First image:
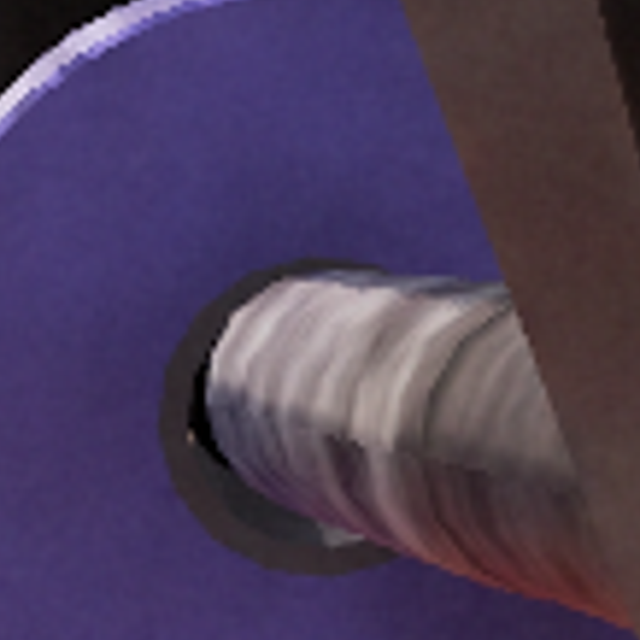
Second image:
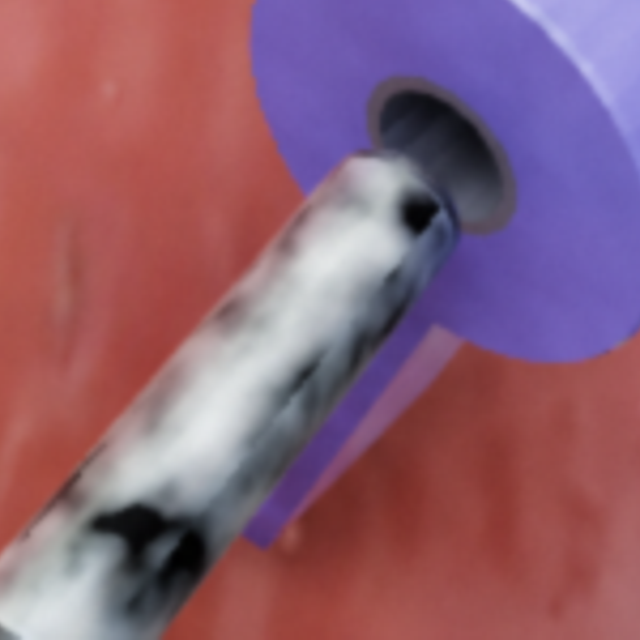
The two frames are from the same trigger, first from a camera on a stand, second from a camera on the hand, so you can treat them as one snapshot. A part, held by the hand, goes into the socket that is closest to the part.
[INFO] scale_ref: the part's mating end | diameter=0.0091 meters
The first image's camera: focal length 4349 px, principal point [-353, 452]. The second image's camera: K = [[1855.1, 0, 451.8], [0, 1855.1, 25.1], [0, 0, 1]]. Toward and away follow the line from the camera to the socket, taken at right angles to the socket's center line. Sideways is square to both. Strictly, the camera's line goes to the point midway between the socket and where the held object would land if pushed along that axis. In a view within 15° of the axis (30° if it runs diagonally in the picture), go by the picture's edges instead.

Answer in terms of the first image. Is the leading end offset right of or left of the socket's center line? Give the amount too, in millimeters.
Left, 0.3 mm

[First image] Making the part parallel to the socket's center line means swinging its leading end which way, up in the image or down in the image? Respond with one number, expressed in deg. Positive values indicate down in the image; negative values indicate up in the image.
-4

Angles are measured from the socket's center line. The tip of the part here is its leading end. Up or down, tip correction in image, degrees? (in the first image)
Up 4°

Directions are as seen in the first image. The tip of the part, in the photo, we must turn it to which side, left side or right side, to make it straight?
right

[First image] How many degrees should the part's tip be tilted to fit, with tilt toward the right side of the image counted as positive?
6°

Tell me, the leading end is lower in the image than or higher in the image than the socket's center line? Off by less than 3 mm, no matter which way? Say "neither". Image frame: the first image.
neither

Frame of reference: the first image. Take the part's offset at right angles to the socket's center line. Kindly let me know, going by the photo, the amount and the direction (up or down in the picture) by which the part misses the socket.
Up, 1.6 mm
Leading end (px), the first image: [320, 390]
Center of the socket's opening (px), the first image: [320, 417]
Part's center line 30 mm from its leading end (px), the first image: [492, 427]
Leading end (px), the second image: [406, 195]
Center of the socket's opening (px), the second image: [439, 156]
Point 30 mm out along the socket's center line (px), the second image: [112, 449]
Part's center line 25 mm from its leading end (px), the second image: [169, 488]
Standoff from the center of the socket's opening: 5.0 mm
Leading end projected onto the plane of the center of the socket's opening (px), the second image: [454, 152]
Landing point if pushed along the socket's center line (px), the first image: [312, 376]
